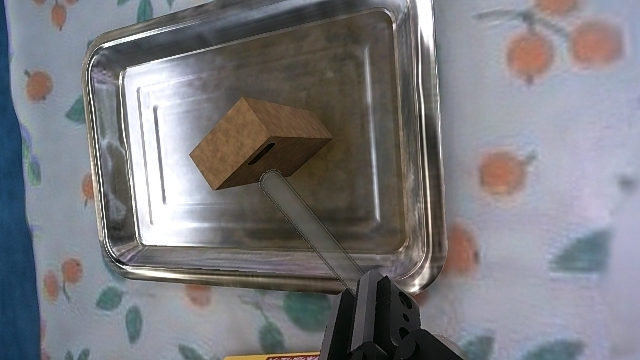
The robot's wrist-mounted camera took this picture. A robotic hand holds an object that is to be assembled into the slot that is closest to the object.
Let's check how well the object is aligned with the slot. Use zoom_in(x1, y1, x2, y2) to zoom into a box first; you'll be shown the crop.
zoom_in(200, 110, 340, 250)
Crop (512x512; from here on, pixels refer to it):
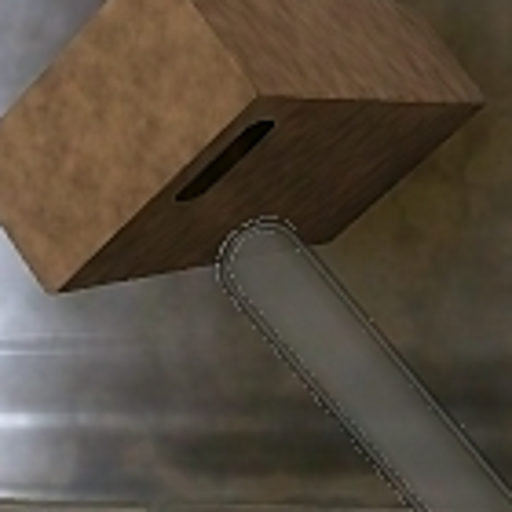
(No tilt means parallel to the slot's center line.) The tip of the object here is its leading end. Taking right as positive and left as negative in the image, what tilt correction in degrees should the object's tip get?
5°
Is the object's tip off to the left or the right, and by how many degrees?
The left, 5°
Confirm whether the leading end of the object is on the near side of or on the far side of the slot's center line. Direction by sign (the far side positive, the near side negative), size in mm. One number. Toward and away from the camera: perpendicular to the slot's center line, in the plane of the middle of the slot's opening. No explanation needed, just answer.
-1.5
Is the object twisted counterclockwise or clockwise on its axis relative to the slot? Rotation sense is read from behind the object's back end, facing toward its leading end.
clockwise
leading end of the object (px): [236, 231]
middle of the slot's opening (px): [225, 161]
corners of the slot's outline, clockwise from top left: [168, 202], [253, 120], [281, 120], [198, 199]
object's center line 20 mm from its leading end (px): [346, 361]
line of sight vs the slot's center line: 72°
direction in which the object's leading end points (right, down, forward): [-0.65, -0.75, 0.13]
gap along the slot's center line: 8.2 mm
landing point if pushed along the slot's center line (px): [197, 175]
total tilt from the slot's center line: 5°
